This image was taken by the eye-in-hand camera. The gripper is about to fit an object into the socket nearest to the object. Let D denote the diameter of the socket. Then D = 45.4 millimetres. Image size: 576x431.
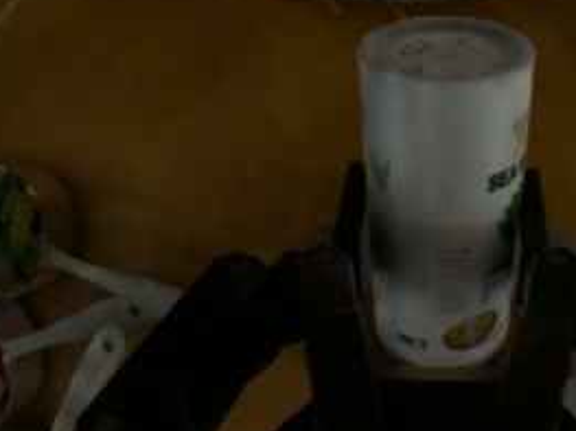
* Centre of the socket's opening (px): (444, 316)
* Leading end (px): (442, 323)
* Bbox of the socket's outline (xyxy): [372, 273, 515, 367]
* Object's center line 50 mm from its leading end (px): (444, 190)
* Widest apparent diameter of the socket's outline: 142 px
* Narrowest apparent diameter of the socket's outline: 94 px
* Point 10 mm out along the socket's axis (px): (444, 292)
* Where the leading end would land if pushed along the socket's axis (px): (442, 327)
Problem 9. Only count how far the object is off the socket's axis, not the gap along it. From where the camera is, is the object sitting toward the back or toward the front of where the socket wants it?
front
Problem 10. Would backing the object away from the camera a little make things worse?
No
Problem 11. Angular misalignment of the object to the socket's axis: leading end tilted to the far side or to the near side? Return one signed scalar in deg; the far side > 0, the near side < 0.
4
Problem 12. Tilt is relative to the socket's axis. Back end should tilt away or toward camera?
away
